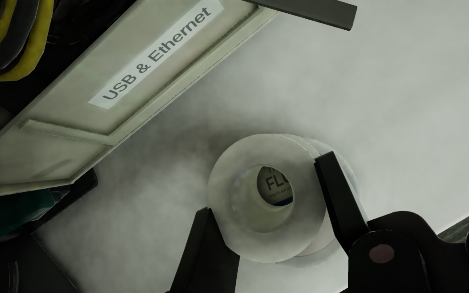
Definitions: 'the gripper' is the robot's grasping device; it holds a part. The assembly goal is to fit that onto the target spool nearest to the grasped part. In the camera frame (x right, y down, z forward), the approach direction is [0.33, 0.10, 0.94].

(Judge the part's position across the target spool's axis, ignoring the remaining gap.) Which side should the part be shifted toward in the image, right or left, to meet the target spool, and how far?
Right, 5 mm
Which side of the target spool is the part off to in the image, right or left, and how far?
Left, 5 mm
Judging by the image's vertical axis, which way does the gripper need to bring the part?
Down
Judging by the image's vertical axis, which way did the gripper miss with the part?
Up
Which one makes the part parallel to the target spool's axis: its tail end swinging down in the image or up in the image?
Up
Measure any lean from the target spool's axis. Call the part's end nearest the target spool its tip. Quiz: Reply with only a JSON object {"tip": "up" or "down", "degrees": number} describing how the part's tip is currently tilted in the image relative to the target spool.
{"tip": "up", "degrees": 7}
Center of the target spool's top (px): (292, 200)
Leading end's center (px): (278, 182)
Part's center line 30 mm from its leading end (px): (261, 194)
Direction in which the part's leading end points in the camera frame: [0.35, -0.02, 0.94]
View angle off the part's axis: 14 deg
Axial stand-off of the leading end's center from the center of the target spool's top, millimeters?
Hard to tell from nearly end-on: about 0 to 6 mm. A side view would help.
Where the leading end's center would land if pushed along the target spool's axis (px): (280, 182)
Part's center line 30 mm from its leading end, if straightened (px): (262, 184)
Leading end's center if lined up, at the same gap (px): (291, 201)
